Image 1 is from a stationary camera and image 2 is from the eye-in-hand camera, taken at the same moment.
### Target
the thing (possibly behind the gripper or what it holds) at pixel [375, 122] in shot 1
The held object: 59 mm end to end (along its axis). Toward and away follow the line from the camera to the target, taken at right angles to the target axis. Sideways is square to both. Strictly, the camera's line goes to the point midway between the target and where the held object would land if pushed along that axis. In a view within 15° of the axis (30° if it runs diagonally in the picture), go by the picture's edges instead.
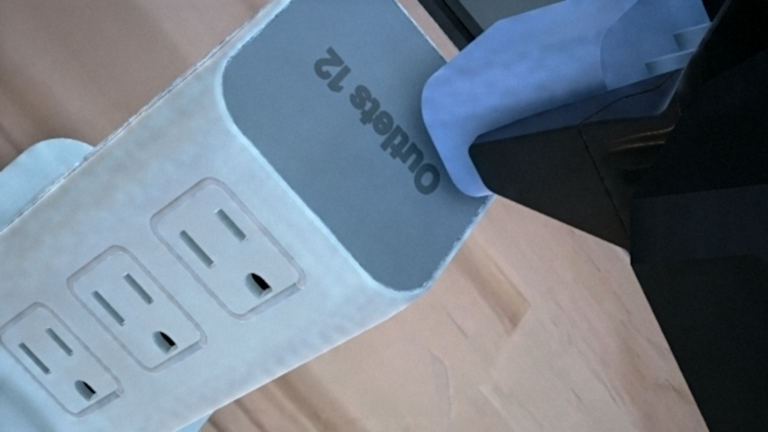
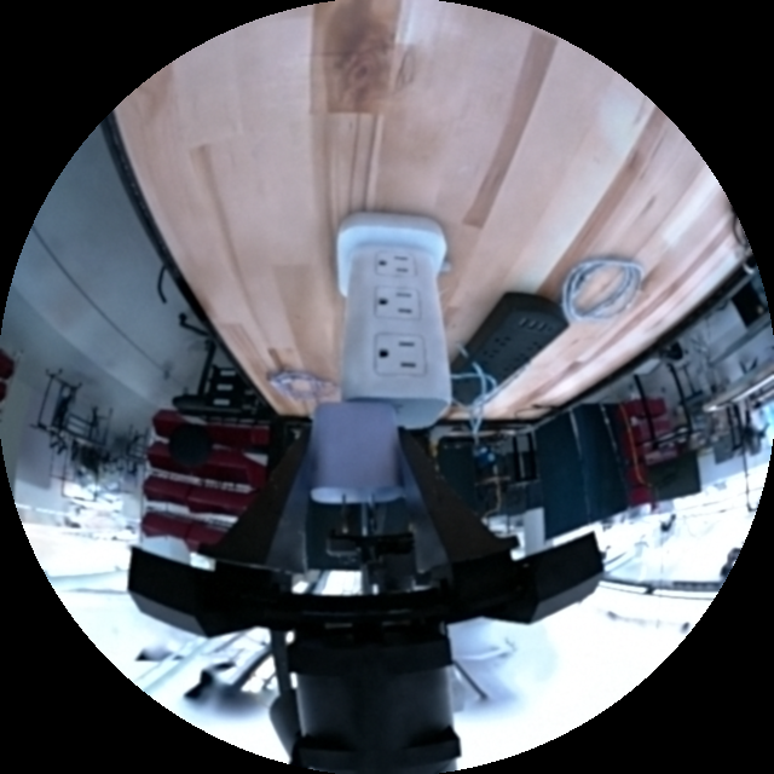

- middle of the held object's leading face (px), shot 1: (489, 106)
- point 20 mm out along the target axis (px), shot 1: (439, 78)
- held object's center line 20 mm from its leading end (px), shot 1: (567, 86)
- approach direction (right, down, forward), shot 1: [-0.61, 0.37, 0.70]
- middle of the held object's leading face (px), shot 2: (353, 416)
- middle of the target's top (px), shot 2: (393, 415)
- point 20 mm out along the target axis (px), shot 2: (393, 448)
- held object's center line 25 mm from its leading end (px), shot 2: (355, 460)
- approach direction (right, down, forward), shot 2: [-0.01, -0.92, 0.40]
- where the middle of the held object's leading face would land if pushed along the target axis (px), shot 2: (354, 405)
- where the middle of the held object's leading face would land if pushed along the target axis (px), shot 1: (471, 118)

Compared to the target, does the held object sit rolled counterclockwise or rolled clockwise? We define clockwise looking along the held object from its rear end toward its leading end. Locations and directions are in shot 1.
clockwise

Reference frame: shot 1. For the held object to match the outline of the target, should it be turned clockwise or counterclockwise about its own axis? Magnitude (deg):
6 degrees counterclockwise

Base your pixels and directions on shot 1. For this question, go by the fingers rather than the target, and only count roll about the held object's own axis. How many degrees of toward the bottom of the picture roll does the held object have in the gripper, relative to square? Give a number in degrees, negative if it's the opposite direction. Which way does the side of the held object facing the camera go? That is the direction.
-7

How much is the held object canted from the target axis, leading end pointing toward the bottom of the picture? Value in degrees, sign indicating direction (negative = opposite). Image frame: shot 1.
-15

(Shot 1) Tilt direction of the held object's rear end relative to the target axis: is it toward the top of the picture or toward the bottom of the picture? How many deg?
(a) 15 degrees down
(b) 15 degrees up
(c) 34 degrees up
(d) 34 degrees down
a

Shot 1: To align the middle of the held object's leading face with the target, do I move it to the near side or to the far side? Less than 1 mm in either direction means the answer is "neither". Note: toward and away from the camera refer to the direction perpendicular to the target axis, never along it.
near side

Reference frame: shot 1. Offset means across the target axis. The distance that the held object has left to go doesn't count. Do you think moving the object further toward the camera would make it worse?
No

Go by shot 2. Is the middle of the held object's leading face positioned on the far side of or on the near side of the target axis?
near side

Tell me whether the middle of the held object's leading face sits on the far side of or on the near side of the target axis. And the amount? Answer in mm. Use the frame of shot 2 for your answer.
16.1 mm to the near side
